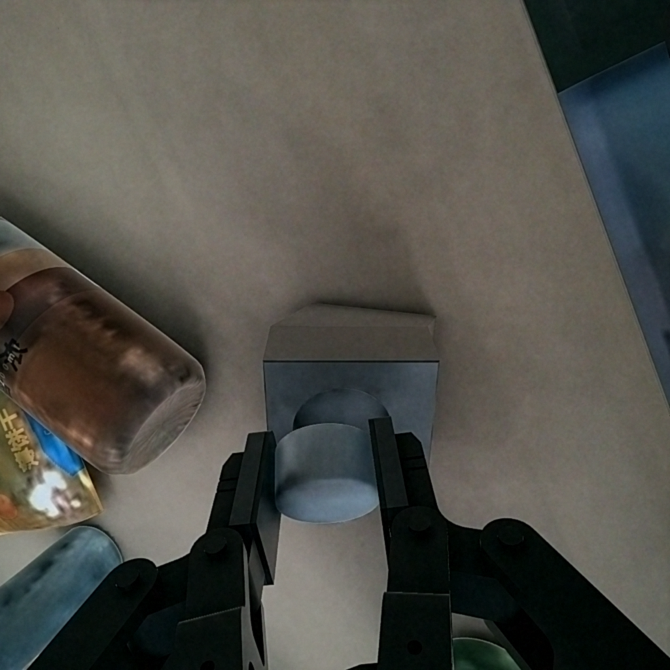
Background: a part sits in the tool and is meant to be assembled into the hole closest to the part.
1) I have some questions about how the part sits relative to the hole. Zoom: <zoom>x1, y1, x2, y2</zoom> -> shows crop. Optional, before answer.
<zoom>190, 300, 440, 550</zoom>
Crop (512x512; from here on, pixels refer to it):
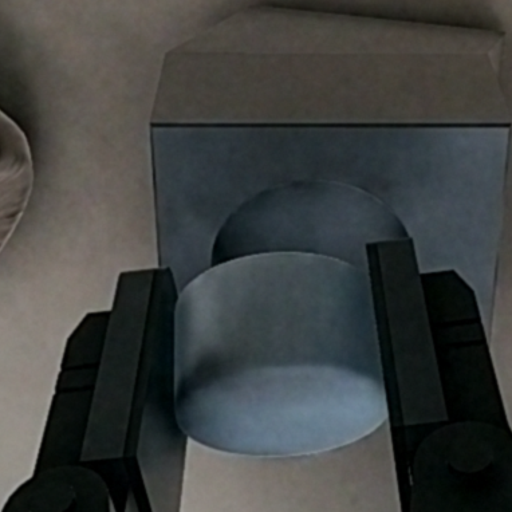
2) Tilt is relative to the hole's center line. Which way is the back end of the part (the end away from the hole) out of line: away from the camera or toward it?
Away from the camera
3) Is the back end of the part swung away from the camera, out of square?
Yes
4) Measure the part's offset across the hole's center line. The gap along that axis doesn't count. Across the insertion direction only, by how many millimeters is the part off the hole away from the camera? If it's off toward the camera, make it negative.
-9.5 mm
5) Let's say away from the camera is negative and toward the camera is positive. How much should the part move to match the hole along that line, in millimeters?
-9.5 mm
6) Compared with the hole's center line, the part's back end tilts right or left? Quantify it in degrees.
4 deg right
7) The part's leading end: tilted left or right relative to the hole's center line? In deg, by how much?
4 deg left
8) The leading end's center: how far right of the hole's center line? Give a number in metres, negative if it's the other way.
-0.0054
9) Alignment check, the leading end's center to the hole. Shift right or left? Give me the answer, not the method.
right
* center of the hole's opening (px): (312, 265)
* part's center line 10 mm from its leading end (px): (281, 367)
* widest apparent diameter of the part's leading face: 205 px
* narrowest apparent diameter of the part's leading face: 100 px
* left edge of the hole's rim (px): (210, 266)
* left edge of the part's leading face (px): (174, 309)
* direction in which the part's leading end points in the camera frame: [-0.07, -0.76, 0.64]
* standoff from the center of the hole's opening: 0.0218 m
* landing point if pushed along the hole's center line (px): (279, 217)
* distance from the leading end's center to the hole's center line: 0.0109 m
